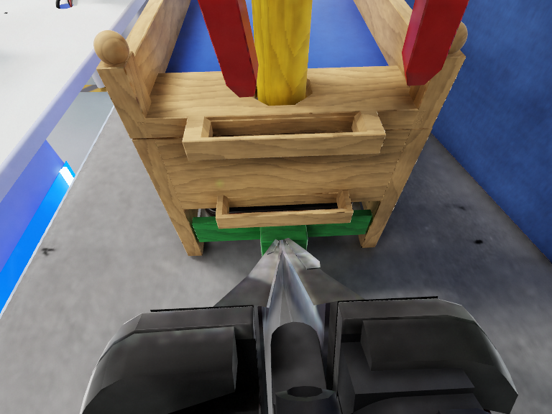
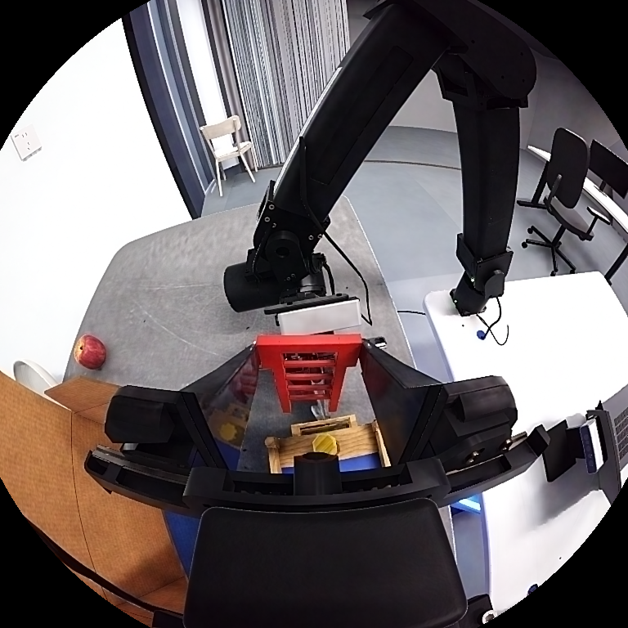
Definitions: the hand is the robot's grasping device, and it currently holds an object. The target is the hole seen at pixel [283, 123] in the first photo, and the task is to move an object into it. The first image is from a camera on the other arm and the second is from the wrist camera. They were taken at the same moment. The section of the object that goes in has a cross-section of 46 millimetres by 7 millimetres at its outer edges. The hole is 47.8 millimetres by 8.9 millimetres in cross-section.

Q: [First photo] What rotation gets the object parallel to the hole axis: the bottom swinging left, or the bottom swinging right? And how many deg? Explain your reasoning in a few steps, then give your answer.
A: Bottom at [327, 86]
10 mm back along its center line: [328, 47]
If it were straight, that would be at [333, 42]
The difference has a component of 5.0 px left
At about 4.82 px/mm, that's 5.0 / 4.82 = 1.0 mm
Its back end leans asin(1.0 / 10) = 6° that way, so its bottom points right
=> 6 degrees left

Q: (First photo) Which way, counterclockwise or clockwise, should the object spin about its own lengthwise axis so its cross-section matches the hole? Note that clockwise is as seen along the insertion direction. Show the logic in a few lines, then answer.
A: Across its bottom, its midline runs from [237, 92] to [425, 79]
Matched to the hole, that would run from [237, 99] to [423, 72]
So it's rolled about 6° clockwise
=> counterclockwise

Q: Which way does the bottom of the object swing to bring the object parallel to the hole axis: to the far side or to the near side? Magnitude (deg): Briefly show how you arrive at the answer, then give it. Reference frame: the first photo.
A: Bottom at [327, 86]
10 mm back along its center line: [328, 47]
If it were straight, that would be at [333, 42]
The difference has a component of 4.0 px to the near side
At about 2.19 px/mm, that's 4.0 / 2.19 = 1.8 mm
Its back end leans asin(1.8 / 10) = 10° that way, so its bottom points to the far side
=> 10 degrees to the near side

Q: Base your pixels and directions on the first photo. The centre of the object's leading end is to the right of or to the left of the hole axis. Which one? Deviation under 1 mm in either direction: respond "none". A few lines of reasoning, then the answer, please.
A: Bottom at [327, 86], hole at [283, 123]
Gap along the axis ≈ 20.1 mm
Pushed straight in, it lands at [319, 151]
Its miss has a component of 37.3 px right
Scale that way ≈ 3.31 px/mm
Offset = 37.3 / 3.31 = 11.3 mm
=> right

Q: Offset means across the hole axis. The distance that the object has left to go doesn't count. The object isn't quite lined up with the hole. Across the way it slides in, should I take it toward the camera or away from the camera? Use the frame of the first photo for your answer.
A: away

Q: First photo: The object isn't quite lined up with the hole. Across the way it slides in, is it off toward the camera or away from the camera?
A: toward

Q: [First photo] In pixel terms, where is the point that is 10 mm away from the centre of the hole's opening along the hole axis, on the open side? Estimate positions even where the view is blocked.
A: [283, 94]

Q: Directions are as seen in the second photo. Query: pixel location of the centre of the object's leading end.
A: [309, 411]

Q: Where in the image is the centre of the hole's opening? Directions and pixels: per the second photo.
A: [324, 427]

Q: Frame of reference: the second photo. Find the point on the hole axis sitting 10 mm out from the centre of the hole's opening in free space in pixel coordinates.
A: [323, 425]

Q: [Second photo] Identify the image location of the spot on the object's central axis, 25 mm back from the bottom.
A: [309, 399]

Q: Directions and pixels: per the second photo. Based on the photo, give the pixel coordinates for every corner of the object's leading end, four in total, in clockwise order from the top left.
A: [284, 408], [334, 407], [334, 412], [284, 413]

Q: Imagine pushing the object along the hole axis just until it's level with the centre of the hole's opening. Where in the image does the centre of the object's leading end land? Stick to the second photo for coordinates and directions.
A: [311, 415]

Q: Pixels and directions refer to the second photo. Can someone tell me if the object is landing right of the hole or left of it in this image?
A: It's landing left of it.
